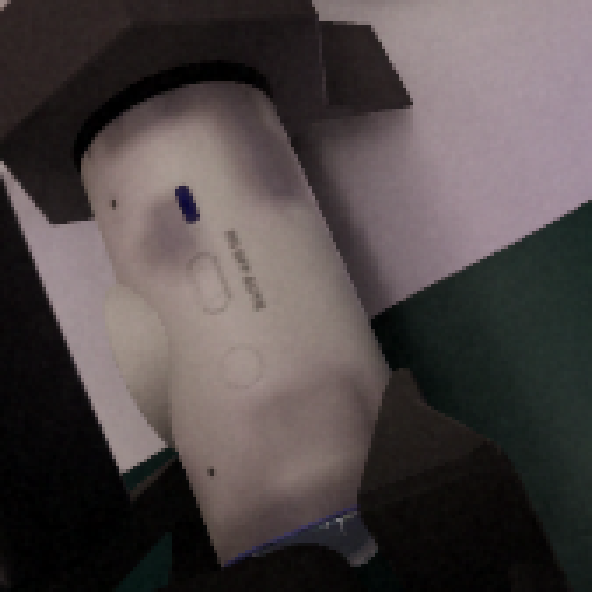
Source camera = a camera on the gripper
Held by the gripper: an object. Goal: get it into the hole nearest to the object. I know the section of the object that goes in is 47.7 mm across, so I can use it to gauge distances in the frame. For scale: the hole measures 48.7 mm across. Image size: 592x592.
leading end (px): [176, 140]
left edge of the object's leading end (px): [82, 178]
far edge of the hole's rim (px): [191, 173]
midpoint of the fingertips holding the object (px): [299, 437]
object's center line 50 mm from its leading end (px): [252, 331]
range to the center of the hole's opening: 23.2 cm
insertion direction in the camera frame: [-0.37, -0.87, 0.32]
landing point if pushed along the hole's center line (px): [175, 137]
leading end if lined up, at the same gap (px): [174, 131]

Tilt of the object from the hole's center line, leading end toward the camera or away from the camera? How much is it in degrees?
toward, 1°

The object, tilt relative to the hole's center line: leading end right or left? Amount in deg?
right, 1°
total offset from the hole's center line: 4 mm
